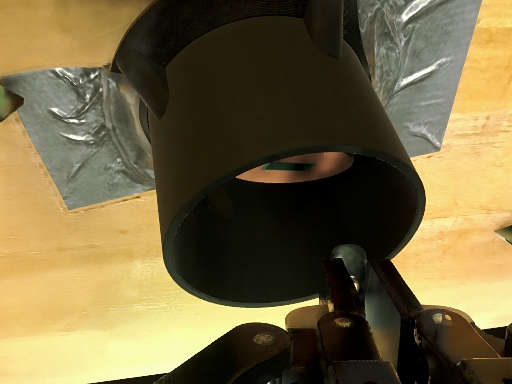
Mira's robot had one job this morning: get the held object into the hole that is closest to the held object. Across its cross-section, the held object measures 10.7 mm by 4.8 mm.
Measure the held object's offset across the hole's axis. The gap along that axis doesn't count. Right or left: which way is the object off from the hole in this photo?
It's off to the right.
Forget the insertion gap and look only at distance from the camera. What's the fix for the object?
Move it toward the camera.
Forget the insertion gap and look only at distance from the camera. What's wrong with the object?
Too far from the camera.
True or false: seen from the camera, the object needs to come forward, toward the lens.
True
